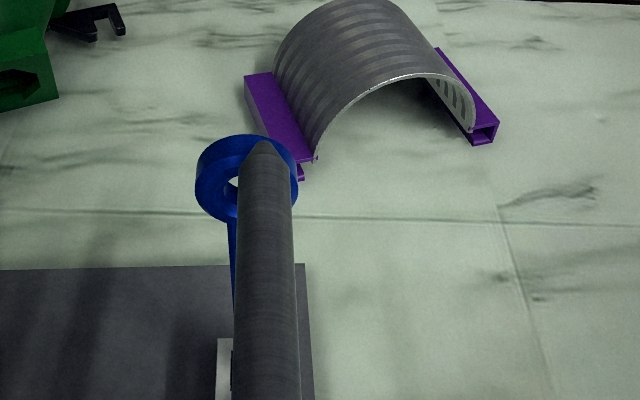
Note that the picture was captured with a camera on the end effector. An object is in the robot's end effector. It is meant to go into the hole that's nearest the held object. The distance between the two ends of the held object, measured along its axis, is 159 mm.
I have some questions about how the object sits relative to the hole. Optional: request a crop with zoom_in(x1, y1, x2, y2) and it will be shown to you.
zoom_in(140, 0, 460, 320)
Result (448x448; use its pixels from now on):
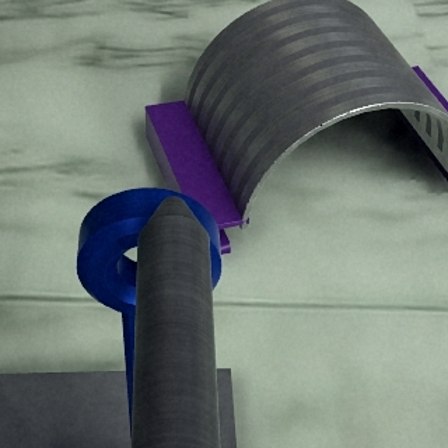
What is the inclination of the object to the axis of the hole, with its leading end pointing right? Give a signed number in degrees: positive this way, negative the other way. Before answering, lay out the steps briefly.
Leading end at (173, 204)
30 mm back along its center line: (174, 338)
If it were straight, that would be at (176, 339)
The difference has a component of 1.4 px left
At about 6.68 px/mm, that's 1.4 / 6.68 = 0.2 mm
Its tail end leans asin(0.2 / 30) = 0° that way
So: 0
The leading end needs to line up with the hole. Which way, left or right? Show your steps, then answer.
Leading end at (173, 204), hole at (149, 277)
Gap along the axis ≈ 1.1 mm
Pushed straight in, it lands at (173, 200)
Its miss has a component of 23.9 px right
Scale that way ≈ 5.46 px/mm
Offset = 23.9 / 5.46 = 4.4 mm
So: left
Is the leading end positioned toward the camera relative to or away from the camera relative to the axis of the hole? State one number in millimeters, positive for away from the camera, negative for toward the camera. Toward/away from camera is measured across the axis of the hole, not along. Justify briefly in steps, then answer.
Leading end at (173, 204), hole at (149, 277)
Gap along the axis ≈ 1.1 mm
Pushed straight in, it lands at (173, 200)
Its miss has a component of 76.8 px toward the camera
Scale that way ≈ 3.86 px/mm
Offset = 76.8 / 3.86 = 19.9 mm
So: -19.9
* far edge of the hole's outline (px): (150, 305)
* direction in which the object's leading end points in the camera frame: [-0.07, -0.73, 0.68]
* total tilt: 1°
